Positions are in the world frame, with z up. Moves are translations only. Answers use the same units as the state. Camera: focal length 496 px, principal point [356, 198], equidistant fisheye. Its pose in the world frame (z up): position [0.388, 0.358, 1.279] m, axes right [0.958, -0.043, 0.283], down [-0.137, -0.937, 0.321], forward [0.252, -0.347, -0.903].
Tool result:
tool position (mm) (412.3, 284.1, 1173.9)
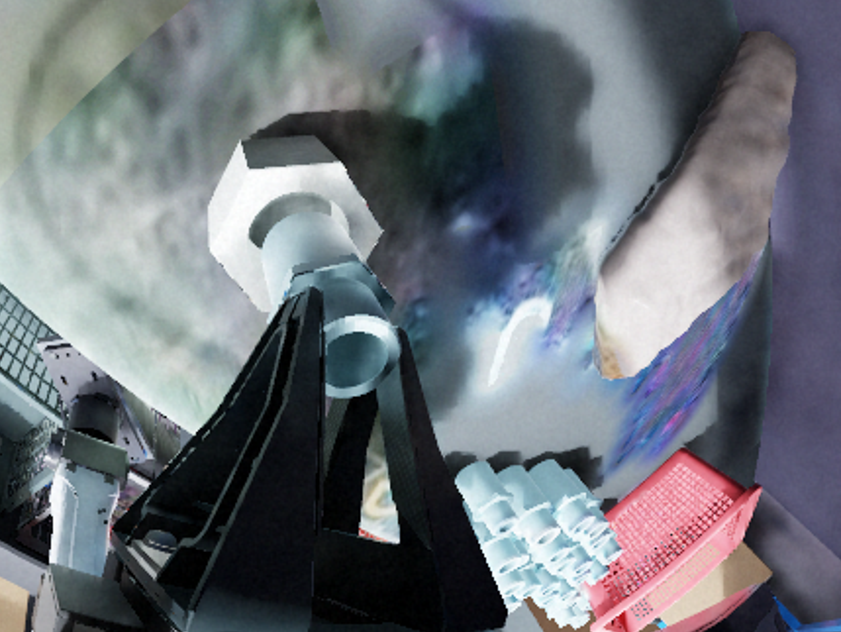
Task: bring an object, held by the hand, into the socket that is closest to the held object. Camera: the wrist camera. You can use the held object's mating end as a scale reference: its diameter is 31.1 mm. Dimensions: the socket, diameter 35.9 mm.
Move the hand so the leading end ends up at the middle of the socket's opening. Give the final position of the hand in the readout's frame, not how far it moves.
(410.4, 288.5, 1172.8)
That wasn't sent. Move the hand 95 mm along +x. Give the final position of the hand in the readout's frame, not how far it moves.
(507.3, 284.1, 1173.9)
